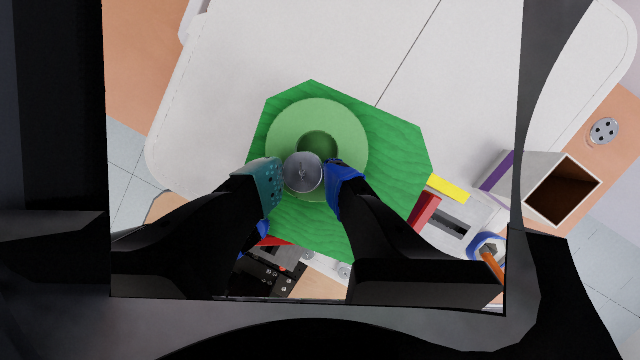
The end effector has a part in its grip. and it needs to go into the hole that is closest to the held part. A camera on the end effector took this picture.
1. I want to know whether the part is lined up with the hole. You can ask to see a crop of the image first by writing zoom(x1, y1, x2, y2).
zoom(260, 100, 400, 240)
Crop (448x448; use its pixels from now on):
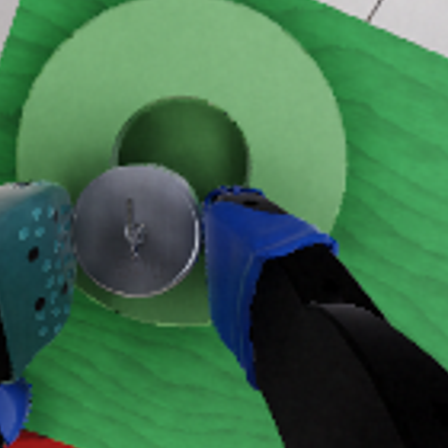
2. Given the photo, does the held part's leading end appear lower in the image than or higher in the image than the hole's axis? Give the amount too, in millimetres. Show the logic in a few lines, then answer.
Leading end at [143, 223], hole at [180, 168]
Gap along the axis ≈ 2.3 mm
Pushed straight in, it lands at [144, 221]
Its miss has a component of 53.5 px toward the bottom of the picture
Scale that way ≈ 4.84 px/mm
Offset = 53.5 / 4.84 = 11.1 mm
Answer: lower, 11.1 mm
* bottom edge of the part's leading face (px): [144, 282]
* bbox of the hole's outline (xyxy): [110, 95, 251, 238]
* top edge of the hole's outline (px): [180, 95]
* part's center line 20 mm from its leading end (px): [132, 237]
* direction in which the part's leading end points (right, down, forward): [0.03, -0.17, 0.98]
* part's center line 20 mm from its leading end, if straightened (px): [133, 240]
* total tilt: 2°
